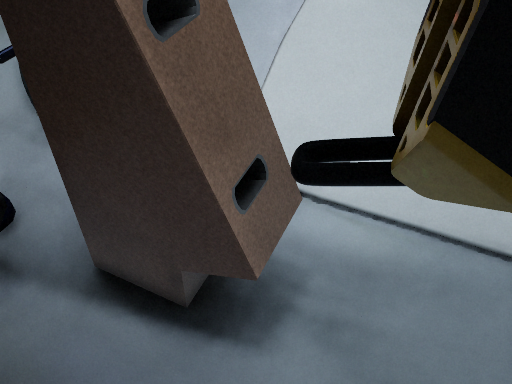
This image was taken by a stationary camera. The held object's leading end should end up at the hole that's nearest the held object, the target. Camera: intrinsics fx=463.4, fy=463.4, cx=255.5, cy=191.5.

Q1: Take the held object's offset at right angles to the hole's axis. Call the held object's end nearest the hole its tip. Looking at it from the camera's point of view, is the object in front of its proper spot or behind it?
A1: front

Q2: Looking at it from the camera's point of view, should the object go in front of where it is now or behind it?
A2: behind

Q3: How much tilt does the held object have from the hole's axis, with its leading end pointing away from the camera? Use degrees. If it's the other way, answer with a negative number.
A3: -16

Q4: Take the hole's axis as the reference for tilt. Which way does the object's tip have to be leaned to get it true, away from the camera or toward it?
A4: Away
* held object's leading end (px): (291, 163)
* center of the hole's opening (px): (251, 183)

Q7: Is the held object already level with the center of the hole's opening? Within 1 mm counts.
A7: no
